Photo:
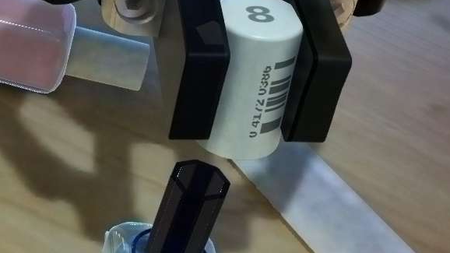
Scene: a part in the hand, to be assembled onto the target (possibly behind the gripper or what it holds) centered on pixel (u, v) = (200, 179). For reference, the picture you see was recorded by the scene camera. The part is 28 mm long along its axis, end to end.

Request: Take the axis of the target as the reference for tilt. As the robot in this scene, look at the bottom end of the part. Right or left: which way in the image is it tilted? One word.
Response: right
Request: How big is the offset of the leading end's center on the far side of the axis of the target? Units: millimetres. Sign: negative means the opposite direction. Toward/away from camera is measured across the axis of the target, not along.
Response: -2.8
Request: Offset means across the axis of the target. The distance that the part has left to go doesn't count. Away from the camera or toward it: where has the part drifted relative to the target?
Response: Toward it
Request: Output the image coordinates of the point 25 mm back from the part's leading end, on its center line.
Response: [256, 26]
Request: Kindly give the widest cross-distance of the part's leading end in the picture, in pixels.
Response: 89 px
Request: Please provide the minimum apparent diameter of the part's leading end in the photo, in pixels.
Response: 51 px
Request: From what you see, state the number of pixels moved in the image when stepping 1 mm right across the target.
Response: 4.6
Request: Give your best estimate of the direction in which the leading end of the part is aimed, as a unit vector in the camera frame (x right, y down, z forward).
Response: [-0.06, 0.79, 0.61]
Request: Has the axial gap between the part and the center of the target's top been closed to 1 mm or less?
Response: no
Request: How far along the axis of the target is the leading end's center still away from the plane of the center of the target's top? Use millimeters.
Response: 16.1 mm
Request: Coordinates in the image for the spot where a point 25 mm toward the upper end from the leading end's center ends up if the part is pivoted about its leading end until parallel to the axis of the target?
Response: [276, 29]
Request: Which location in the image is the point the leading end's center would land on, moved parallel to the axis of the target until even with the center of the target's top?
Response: [211, 192]
